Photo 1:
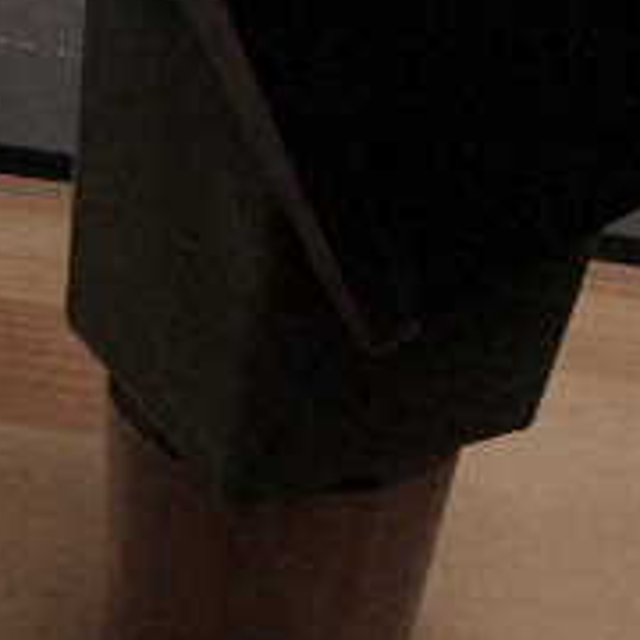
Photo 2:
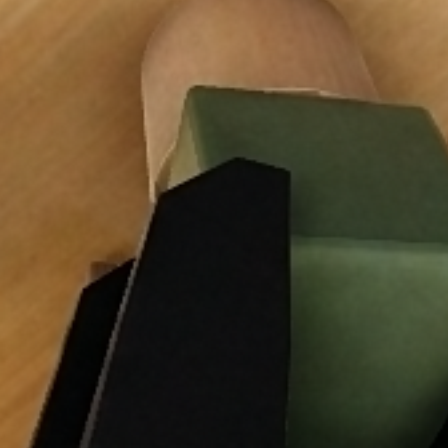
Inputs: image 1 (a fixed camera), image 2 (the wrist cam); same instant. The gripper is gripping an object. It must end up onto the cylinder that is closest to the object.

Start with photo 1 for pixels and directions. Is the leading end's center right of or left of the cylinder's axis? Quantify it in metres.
0.0004 m right
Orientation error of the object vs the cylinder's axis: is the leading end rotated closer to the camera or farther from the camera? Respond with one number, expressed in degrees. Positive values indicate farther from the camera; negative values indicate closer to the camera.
+1
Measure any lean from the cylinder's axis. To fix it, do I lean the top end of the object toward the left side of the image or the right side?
Left side
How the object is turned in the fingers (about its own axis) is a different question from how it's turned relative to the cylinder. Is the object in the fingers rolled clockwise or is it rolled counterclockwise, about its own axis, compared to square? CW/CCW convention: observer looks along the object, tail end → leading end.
counterclockwise
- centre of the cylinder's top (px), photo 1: x=288, y=385
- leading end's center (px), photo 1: x=295, y=372
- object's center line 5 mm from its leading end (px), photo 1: x=306, y=316
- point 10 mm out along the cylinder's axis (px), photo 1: x=306, y=270
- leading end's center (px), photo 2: x=286, y=204
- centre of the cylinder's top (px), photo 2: x=282, y=200
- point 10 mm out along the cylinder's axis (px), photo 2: x=296, y=255
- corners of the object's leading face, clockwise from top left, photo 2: x=186, y=78, x=432, y=104, x=370, y=310, x=145, y=300
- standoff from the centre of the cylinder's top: 0.0012 m
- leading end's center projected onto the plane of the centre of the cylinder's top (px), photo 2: x=285, y=198
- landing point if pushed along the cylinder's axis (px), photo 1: x=293, y=386
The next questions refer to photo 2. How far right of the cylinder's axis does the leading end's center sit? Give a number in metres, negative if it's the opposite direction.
+0.0003
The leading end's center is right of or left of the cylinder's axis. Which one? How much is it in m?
0.0003 m right
